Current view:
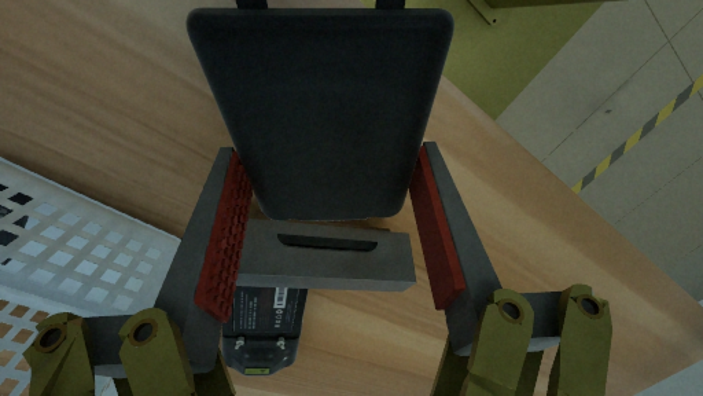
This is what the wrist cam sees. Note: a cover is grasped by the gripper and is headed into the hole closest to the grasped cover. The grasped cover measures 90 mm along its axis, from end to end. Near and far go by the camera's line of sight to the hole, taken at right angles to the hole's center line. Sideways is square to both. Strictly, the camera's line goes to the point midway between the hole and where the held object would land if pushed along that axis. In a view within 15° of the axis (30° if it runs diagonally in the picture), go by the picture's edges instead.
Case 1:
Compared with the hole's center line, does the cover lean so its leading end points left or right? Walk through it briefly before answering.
Leading end at [333, 216]
50 mm back along its center line: [328, 136]
If it were straight, that would be at [365, 146]
The difference has a component of 37.7 px left
At about 3.0 px/mm, that's 37.7 / 3.0 = 12.6 mm
Its rear end leans asin(12.6 / 50) = 15° that way, so its leading end points right
Answer: Right
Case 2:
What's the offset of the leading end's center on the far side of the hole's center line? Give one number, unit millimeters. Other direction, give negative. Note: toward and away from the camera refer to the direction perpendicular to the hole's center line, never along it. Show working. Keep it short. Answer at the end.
Leading end at [333, 216], hole at [329, 243]
Gap along the axis ≈ 53.8 mm
Pushed straight in, it lands at [314, 257]
Its miss has a component of 18.6 px toward the camera
Scale that way ≈ 1.46 px/mm
Offset = 18.6 / 1.46 = 12.7 mm
Answer: -12.7
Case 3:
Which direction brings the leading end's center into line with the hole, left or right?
Right
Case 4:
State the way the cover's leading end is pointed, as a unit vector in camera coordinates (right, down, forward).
[-0.02, 0.59, 0.81]
